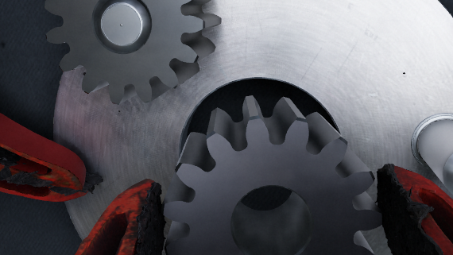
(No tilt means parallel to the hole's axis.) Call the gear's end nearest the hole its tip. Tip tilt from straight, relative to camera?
4° away from the camera.
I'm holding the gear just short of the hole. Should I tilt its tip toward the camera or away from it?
Toward the camera.
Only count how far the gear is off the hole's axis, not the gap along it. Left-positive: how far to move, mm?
2.2 mm
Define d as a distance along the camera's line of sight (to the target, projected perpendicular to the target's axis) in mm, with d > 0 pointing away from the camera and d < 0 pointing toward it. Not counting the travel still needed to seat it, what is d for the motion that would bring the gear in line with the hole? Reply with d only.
5.5
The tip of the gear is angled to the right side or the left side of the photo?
It is angled to the left side.
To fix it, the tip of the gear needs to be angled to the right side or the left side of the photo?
It needs to be angled to the right side.
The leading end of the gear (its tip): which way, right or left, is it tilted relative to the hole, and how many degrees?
Left, 7°
